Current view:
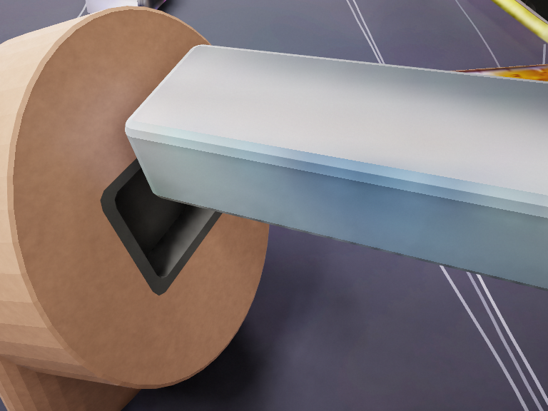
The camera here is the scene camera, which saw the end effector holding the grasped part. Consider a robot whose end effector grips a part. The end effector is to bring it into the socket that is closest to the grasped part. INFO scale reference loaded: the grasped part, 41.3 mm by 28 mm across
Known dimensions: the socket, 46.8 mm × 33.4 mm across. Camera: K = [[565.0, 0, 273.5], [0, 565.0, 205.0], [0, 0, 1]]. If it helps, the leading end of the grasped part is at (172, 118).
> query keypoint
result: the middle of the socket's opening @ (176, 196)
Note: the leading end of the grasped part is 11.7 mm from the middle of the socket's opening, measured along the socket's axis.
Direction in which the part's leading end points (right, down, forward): [-0.90, -0.20, 0.39]
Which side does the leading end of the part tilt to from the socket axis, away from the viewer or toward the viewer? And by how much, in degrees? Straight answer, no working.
5° toward
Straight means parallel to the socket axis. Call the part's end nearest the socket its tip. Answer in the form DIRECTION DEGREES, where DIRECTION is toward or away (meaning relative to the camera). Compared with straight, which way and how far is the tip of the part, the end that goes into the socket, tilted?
toward 5
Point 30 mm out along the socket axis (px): (253, 191)
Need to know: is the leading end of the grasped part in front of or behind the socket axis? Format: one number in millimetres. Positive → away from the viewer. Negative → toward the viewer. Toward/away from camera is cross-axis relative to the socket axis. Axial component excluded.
-12
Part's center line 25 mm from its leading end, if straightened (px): (242, 107)
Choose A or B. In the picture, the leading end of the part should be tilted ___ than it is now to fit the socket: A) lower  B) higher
A
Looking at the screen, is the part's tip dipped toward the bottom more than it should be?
No
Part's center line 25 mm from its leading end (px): (245, 131)
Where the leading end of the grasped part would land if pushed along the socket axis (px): (142, 123)
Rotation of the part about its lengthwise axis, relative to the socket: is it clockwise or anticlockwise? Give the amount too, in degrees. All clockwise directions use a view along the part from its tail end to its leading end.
9° anticlockwise
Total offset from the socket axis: 27 mm
